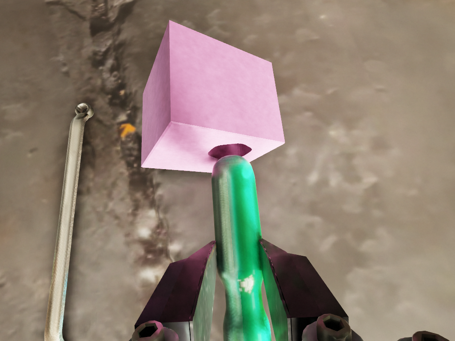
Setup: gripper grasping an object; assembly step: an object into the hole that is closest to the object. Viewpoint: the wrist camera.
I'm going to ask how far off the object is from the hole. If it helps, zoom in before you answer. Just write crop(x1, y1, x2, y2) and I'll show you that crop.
crop(140, 40, 340, 240)
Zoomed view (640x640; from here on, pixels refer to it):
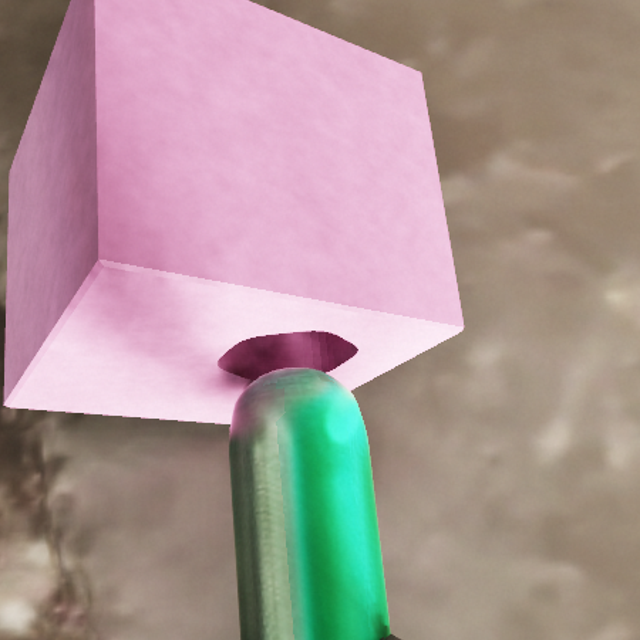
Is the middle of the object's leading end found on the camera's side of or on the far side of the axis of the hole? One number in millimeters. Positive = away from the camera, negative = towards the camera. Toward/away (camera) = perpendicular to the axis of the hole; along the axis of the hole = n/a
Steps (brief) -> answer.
Leading end at (290, 372), hole at (287, 357)
Gap along the axis ≈ 1.7 mm
Pushed straight in, it lands at (289, 362)
Its miss has a component of 4.7 px away from the camera
Scale that way ≈ 2.25 px/mm
Offset = 4.7 / 2.25 = 2.1 mm
So: 2.1
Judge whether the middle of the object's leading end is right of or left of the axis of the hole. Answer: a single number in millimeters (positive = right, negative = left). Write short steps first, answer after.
Leading end at (290, 372), hole at (287, 357)
Gap along the axis ≈ 1.7 mm
Pushed straight in, it lands at (289, 362)
Its miss has a component of 1.8 px right
Scale that way ≈ 6.35 px/mm
Offset = 1.8 / 6.35 = 0.3 mm
So: 0.3
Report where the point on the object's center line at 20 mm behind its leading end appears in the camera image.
(301, 497)
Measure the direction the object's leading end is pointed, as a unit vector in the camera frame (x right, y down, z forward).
[-0.08, -0.96, 0.27]
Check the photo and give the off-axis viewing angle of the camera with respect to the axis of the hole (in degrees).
69
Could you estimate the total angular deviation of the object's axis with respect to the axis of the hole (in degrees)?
1
